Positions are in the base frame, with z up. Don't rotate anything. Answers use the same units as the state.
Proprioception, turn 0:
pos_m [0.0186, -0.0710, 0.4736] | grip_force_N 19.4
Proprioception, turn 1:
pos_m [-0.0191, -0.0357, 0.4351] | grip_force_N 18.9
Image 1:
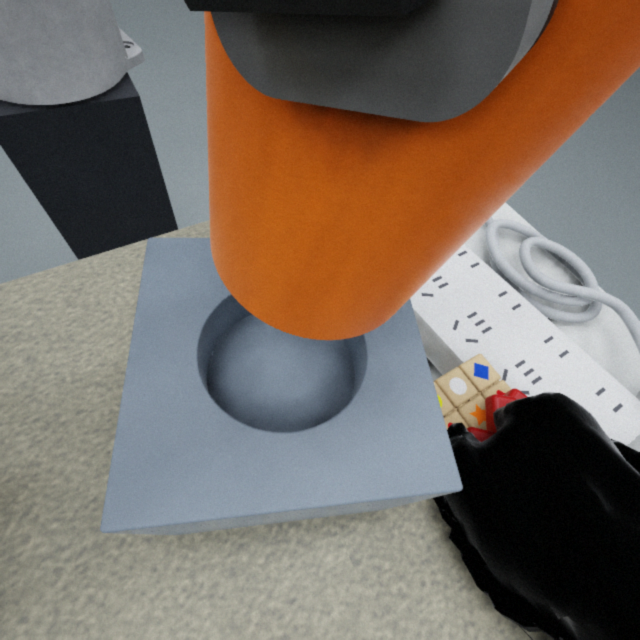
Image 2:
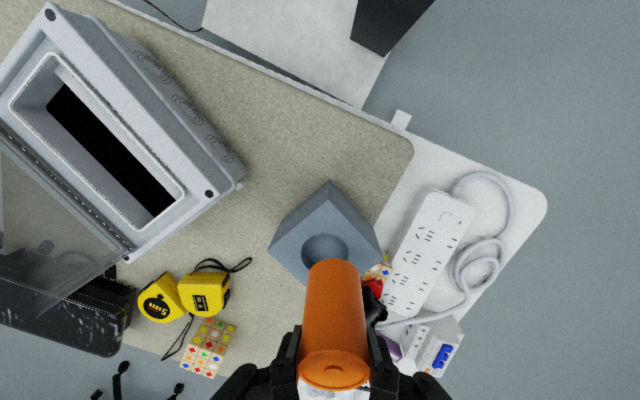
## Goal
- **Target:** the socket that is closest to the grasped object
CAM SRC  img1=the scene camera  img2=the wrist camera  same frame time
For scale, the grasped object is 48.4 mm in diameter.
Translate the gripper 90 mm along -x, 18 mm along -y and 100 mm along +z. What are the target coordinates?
[-0.1091, -0.0537, 0.5351]
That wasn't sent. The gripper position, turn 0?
[0.0186, -0.0710, 0.4736]
